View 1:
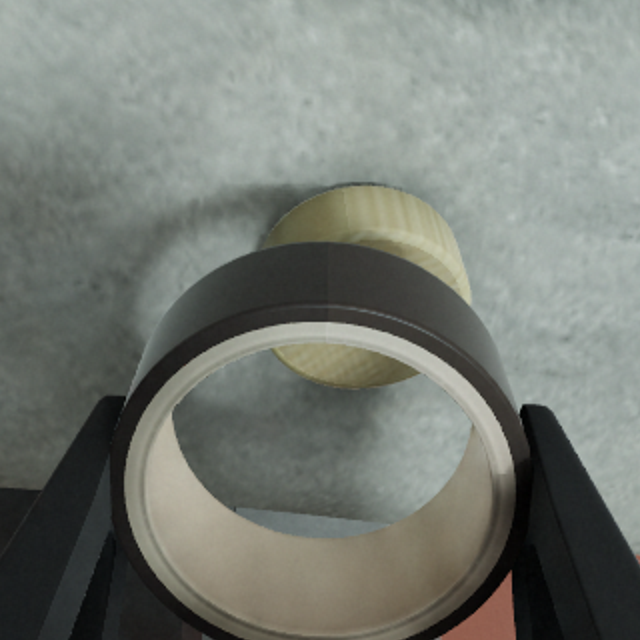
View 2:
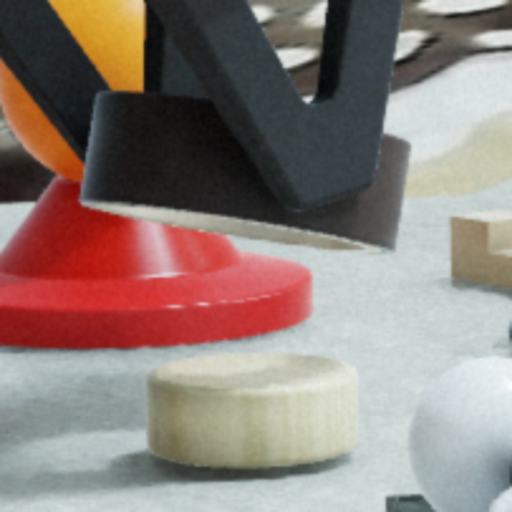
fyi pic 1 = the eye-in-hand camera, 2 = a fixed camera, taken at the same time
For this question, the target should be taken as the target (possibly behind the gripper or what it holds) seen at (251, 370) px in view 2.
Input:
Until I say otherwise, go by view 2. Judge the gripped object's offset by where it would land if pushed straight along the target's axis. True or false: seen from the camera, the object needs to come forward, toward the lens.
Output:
True

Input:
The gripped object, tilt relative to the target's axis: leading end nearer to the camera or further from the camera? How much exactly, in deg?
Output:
Nearer, 12°

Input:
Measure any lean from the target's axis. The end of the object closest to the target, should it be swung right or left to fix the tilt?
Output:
It should be swung right.

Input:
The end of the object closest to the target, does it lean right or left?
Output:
It leans left.
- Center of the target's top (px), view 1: (366, 316)
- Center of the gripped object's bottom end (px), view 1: (321, 412)
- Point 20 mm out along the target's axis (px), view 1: (384, 419)
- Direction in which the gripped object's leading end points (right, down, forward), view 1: [0.03, -0.29, 0.96]
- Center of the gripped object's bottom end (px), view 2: (237, 228)
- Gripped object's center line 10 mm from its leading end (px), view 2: (247, 164)
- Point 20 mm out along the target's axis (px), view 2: (248, 239)
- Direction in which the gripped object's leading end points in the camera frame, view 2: [-0.15, 0.99, -0.04]
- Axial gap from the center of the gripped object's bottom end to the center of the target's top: 20.4 mm
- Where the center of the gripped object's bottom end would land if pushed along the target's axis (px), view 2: (240, 360)
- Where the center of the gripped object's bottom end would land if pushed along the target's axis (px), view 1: (310, 305)

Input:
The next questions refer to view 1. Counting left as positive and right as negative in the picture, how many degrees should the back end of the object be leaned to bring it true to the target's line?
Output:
-4°

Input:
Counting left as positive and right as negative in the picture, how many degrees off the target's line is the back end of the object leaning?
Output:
4°

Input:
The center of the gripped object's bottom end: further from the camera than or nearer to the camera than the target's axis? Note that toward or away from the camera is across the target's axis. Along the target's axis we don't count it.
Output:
Nearer
